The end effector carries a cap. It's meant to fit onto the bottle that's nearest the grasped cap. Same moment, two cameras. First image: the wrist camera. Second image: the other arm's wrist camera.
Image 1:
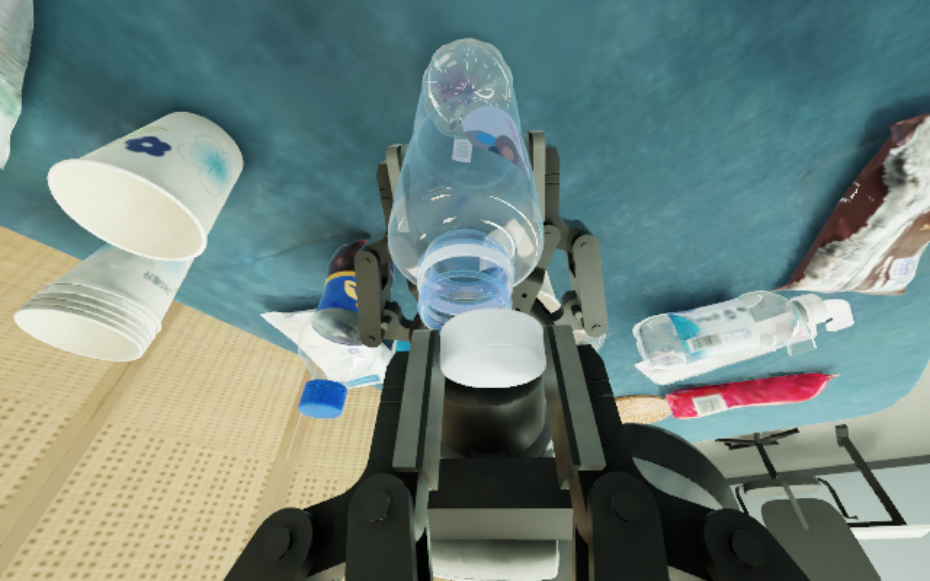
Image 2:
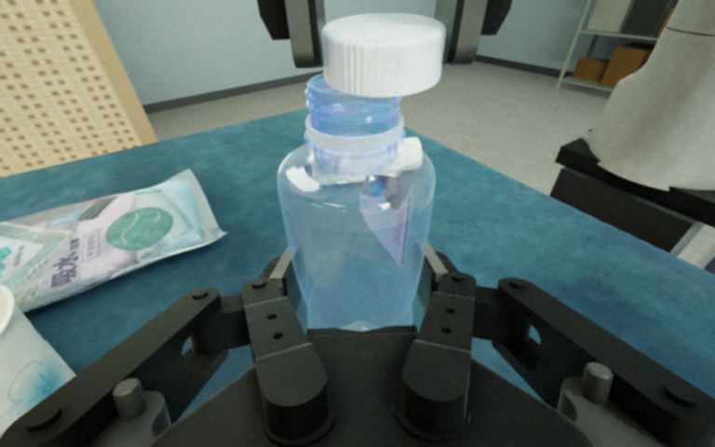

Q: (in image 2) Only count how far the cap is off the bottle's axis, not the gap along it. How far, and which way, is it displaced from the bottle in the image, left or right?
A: 8.0 mm right
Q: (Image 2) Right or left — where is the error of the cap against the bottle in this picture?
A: Right
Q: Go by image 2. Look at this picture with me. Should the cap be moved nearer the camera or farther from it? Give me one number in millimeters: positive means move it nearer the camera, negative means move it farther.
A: -6.2 mm
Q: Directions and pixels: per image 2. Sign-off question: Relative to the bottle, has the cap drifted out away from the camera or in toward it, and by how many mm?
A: In toward the camera, 6.2 mm
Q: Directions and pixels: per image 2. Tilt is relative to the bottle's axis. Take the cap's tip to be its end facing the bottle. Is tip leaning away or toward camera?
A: away
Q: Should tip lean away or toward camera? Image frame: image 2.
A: toward
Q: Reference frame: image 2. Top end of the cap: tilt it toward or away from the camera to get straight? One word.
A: away
